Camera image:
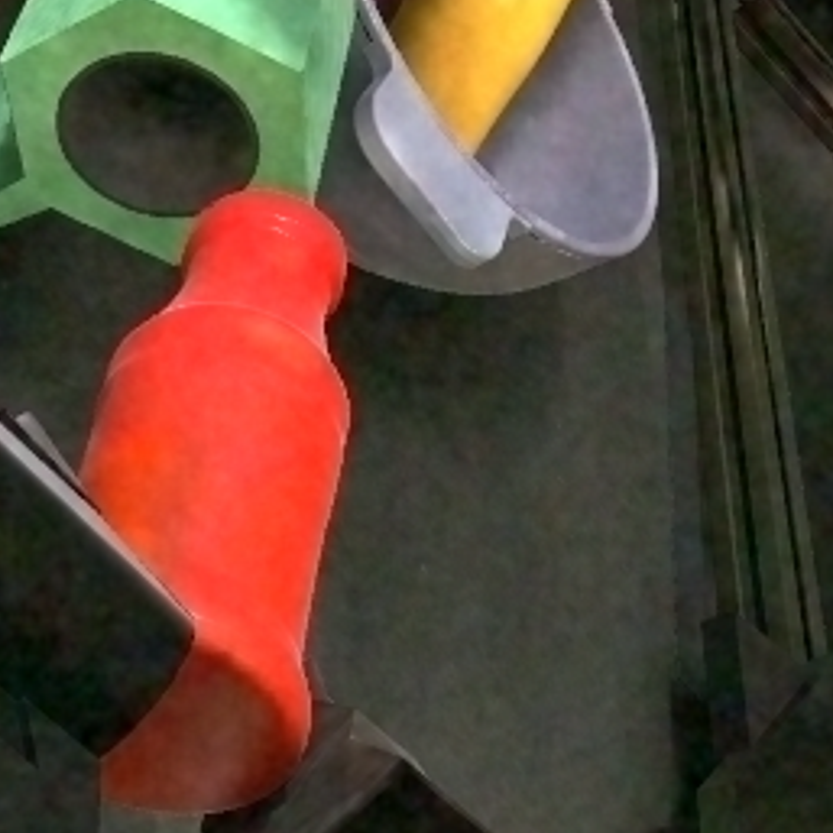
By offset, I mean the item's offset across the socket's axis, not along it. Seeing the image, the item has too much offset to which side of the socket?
The right
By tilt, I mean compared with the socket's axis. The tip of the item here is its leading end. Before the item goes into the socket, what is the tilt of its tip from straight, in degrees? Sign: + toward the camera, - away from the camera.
-5°
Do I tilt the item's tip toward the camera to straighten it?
Yes.
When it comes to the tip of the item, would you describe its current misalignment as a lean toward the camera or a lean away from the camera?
Away
